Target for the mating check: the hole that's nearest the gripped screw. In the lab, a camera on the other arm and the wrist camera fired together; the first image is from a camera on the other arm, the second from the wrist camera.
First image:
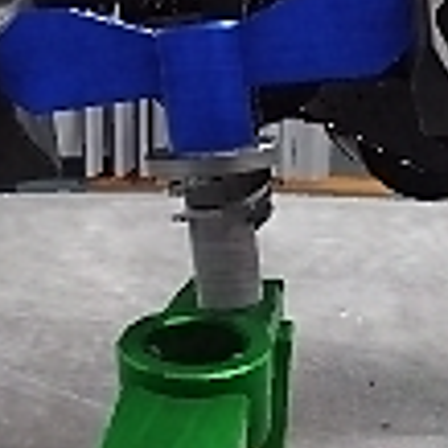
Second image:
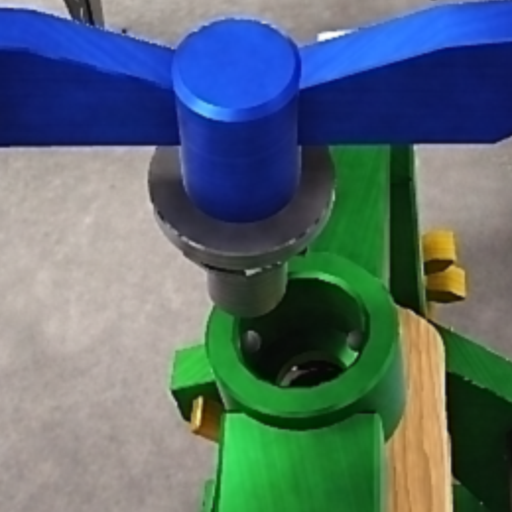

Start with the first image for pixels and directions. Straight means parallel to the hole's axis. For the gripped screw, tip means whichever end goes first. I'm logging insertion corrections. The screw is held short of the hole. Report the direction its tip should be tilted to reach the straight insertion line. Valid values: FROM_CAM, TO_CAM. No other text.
FROM_CAM
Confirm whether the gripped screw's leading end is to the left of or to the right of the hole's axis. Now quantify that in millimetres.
6.8 mm right
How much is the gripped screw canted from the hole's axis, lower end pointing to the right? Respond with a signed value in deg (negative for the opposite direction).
8
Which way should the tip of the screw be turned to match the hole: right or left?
Left
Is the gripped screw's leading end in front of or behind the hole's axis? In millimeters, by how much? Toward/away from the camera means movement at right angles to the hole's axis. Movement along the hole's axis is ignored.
3.1 mm in front
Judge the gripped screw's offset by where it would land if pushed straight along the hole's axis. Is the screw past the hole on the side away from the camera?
No
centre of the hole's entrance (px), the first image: (195, 339)
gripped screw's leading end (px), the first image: (231, 308)
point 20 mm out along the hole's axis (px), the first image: (195, 241)
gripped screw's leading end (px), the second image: (246, 286)
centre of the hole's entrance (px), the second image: (299, 327)
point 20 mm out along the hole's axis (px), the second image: (281, 249)
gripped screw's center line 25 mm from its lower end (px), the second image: (242, 196)
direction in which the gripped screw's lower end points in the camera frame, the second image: [0.04, 0.56, 0.83]
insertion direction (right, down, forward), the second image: [0.18, 0.65, 0.74]
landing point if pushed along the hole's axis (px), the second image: (255, 316)
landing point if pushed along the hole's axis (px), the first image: (230, 347)
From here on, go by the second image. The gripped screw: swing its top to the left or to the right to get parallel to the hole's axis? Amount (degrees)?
7° left
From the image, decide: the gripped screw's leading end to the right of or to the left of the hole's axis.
left
